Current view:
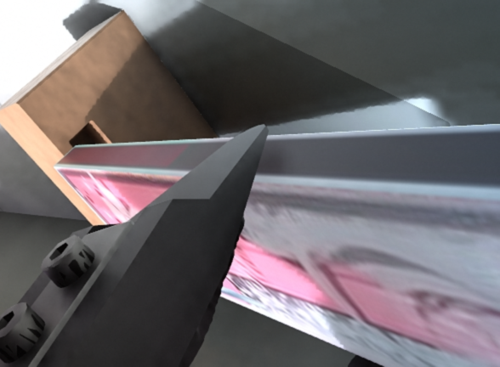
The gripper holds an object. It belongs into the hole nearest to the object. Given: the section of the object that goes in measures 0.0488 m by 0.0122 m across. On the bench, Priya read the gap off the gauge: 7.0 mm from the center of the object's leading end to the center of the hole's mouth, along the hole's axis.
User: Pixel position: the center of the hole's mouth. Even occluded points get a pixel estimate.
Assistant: [122, 180]

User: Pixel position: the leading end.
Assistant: [108, 205]

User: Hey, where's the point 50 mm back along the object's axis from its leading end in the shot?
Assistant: [168, 219]

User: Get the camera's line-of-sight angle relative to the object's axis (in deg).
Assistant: 21°

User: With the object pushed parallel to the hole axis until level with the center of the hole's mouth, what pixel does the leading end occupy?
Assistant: [100, 204]

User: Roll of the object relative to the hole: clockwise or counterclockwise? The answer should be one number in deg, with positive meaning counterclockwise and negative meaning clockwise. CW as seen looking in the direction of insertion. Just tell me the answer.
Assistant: 0

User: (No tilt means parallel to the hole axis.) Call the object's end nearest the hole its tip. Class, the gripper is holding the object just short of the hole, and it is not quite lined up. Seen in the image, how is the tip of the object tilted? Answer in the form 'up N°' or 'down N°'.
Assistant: up 3°

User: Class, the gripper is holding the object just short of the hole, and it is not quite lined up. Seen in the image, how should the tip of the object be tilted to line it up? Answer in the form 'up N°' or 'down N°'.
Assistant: down 3°

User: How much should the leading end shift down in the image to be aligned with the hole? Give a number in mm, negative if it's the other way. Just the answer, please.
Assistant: -9

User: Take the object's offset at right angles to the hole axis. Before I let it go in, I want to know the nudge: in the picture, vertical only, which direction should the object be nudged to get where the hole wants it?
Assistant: Up

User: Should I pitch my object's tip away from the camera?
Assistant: No.

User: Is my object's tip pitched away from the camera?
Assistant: Yes.

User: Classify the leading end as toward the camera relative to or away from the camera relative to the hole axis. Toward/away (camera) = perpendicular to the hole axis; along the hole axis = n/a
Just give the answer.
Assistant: Toward
